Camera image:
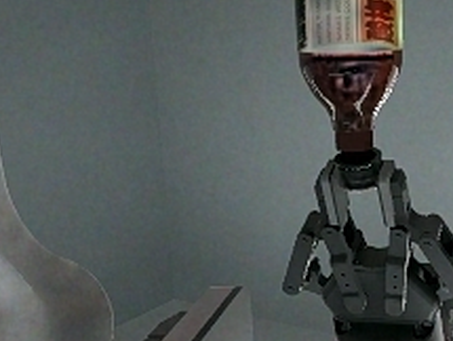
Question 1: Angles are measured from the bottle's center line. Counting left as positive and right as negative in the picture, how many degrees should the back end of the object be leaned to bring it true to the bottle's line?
5.4°

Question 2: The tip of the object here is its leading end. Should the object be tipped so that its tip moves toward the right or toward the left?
Its tip should move toward the right.

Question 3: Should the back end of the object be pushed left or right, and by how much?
Left, 5.4°

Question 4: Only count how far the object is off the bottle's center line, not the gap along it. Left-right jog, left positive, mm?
2.0 mm

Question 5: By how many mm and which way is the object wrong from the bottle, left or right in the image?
2.0 mm right

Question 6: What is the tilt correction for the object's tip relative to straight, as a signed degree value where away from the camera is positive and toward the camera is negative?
+12.4°

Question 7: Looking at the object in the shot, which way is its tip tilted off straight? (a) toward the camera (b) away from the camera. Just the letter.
a

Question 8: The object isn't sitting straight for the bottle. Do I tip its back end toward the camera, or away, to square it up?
Toward
